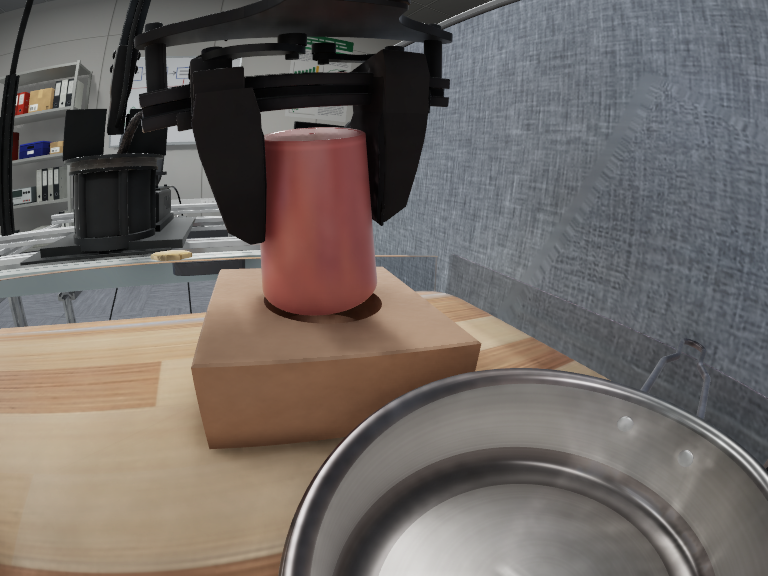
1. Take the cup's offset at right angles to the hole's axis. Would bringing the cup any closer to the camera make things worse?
No
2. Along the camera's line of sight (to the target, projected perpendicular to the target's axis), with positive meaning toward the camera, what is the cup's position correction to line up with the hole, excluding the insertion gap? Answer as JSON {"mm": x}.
{"mm": 3.5}
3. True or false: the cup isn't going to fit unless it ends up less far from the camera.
True
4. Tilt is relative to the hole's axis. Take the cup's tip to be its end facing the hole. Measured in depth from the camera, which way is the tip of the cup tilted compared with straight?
Away from the camera
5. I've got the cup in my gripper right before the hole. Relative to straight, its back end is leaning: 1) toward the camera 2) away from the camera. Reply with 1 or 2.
1
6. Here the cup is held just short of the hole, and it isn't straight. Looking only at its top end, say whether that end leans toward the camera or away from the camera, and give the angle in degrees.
Toward the camera, 14.4°
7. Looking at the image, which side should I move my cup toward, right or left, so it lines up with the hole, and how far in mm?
Right, 1.5 mm
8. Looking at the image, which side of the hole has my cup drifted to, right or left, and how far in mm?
Left, 1.5 mm
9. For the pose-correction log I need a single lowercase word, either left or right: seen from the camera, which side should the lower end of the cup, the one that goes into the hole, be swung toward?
left
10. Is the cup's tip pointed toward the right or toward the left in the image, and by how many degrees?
Toward the right, 5.2°
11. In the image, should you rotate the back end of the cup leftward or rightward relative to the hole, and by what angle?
Rightward, 5.2°
